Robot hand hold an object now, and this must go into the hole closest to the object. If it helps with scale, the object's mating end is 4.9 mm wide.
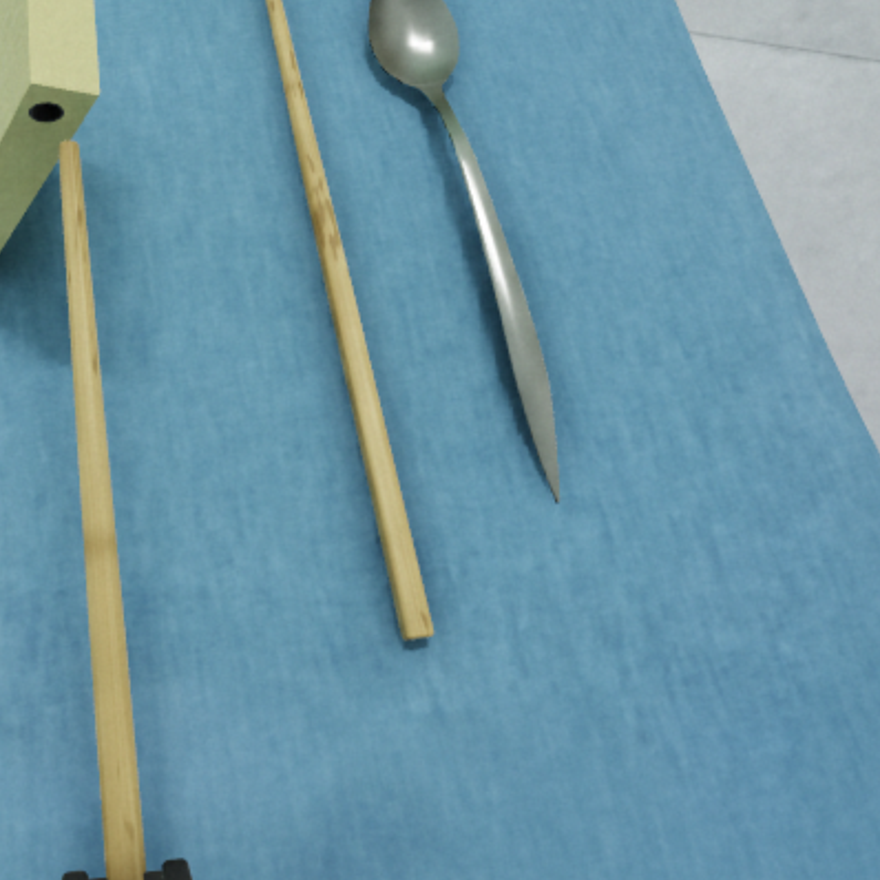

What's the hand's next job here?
Tilt the object's back end 10.1 degrees to the near side, pivoting on its leading end. Shift the object 4.0 mm left. Then guide it straight in.
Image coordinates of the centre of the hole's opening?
(46,112)
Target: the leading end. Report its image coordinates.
(68,142)
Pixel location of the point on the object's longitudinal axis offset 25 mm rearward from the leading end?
(78,267)
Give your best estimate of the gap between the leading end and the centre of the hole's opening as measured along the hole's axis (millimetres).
7.1 mm
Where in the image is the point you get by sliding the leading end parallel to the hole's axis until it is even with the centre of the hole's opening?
(66,111)
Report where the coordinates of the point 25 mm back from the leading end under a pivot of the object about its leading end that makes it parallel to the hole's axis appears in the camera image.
(74,259)
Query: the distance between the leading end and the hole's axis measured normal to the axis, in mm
4.0 mm
